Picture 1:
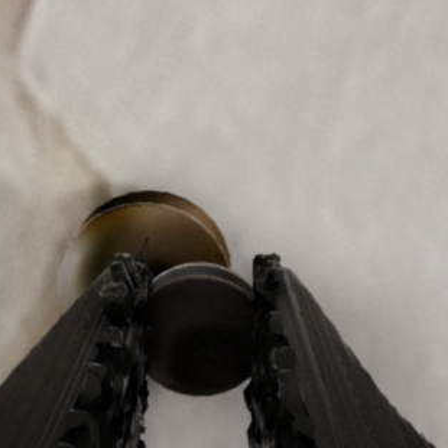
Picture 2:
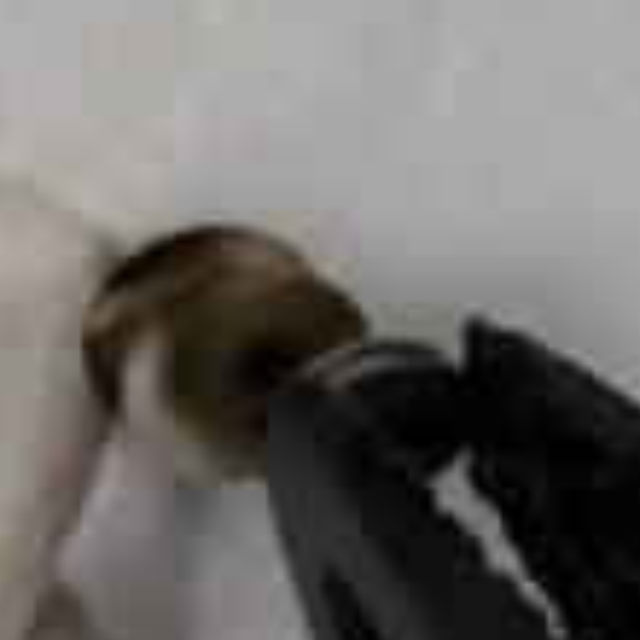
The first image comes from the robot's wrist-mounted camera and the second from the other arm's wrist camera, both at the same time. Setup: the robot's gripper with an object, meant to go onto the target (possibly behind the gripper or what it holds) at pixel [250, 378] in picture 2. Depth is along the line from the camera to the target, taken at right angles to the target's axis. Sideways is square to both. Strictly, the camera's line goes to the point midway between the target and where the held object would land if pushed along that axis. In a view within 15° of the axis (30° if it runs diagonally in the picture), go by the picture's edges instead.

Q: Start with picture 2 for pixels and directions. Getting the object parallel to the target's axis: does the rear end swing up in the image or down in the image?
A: up
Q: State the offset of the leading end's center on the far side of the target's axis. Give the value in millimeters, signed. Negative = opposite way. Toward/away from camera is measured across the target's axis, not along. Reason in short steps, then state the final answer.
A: Picture 2: leading end at [362, 403], target at [250, 378]
Picture 1: leading end at [199, 320], target at [144, 290]
Let g be the gap along the axis, d the offset away from picture 2's camera, and s the offset downward in picture 2
s ≈ -5.5 mm
In picture 2 it looks 7.2 mm out along the axis: 0.69 g + 0.72 d + 0.01 s = 7.2
In picture 1 it looks 7.9 mm across the axis (right is positive): 0.68 d - 0.73 s = 7.9
Solving: g = 4.6 mm, d = 5.7 mm
Final answer: 5.7
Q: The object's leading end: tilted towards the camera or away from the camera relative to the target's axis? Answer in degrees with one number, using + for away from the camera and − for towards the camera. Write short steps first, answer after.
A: Leading end at [362, 403]
10 mm back along its center line: [431, 481]
If it were straight, that would be at [430, 466]
The difference has a component of 13.9 px away from the camera
At about 9.2 px/mm, that's 13.9 / 9.2 = 1.5 mm
Its rear end leans asin(1.5 / 10) = 9° that way, so its leading end points towards the camera
Final answer: -9
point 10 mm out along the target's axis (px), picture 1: [137, 318]
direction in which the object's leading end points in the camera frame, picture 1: [0.01, -0.28, 0.96]
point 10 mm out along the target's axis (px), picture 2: [313, 439]
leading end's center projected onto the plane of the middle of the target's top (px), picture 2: [333, 376]
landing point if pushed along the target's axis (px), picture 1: [200, 307]
